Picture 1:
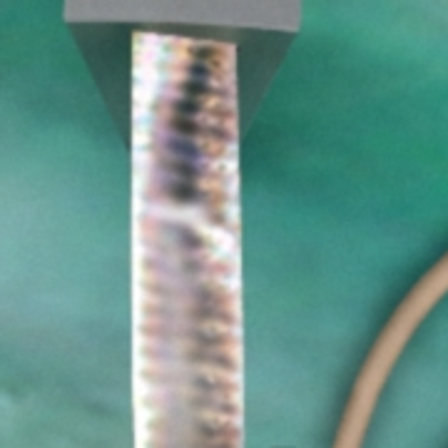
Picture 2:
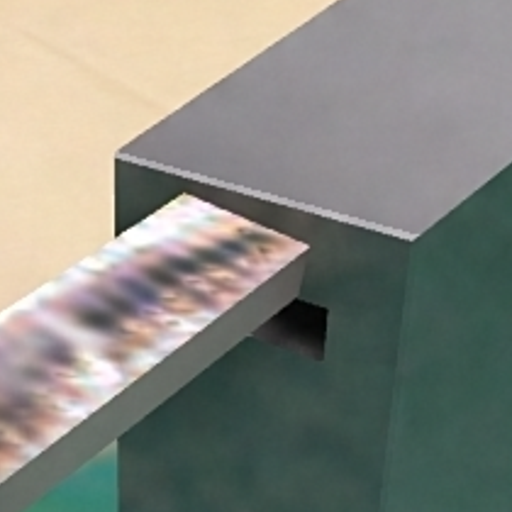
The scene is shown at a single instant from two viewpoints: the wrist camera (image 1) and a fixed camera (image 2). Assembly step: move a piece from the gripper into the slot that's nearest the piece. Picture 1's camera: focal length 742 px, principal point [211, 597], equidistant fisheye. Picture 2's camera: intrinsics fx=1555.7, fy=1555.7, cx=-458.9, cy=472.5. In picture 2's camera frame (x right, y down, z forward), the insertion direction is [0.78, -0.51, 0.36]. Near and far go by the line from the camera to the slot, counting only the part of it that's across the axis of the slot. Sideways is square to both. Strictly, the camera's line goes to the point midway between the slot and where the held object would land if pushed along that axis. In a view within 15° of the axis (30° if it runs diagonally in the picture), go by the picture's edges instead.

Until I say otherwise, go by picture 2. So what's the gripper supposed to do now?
Tilt the piece's rear end 6° away from the camera, pivoting on its leading end. Turn it 5° counterclockwise, as seen from its rear end. Shift the piece 5.1 mm down in the image and 5.6 mm away from the camera. Then guide it straight in.
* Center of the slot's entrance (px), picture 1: [186, 49]
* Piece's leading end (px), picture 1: [182, 38]
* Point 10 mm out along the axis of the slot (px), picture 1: [181, 119]
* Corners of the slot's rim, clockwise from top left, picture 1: [132, 41], [239, 46], [236, 58], [135, 53]
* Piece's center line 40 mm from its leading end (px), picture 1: [183, 355]
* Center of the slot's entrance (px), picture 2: [252, 311]
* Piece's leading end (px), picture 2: [245, 239]
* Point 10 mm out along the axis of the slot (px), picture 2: [179, 368]
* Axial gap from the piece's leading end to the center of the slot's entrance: 0.9 mm
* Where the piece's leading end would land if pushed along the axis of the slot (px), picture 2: [252, 234]
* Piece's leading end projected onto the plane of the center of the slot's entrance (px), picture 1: [183, 32]
